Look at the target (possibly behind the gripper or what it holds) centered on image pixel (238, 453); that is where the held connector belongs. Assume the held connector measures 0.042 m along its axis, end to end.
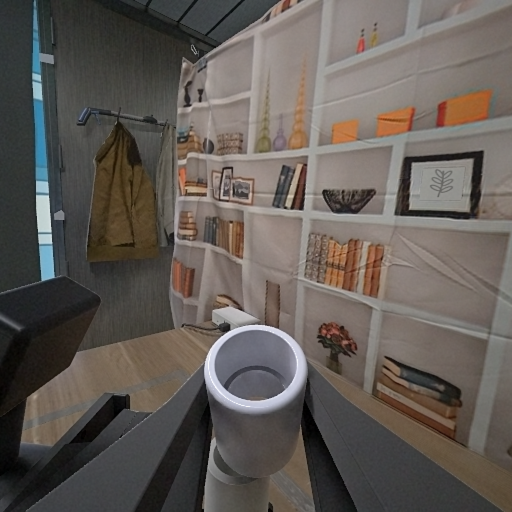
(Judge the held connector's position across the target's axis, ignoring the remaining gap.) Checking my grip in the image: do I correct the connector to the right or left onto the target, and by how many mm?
Left, 6.9 mm
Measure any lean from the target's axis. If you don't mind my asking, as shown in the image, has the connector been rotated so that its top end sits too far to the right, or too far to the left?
Its top end sits 3° too far to the left.
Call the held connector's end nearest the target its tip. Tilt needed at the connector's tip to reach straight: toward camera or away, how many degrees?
Toward, 23°
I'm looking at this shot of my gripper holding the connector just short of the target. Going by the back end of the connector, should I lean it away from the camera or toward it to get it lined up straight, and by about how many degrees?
Away from the camera, 23°
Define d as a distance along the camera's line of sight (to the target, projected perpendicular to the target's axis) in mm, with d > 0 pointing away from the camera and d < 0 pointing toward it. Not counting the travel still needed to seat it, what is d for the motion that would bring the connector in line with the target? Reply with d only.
-3.0
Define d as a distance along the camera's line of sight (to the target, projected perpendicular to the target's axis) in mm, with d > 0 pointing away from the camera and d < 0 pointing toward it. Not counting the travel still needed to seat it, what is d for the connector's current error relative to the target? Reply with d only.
3.0
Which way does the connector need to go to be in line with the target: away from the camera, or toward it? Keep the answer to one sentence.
It needs to go toward the camera.
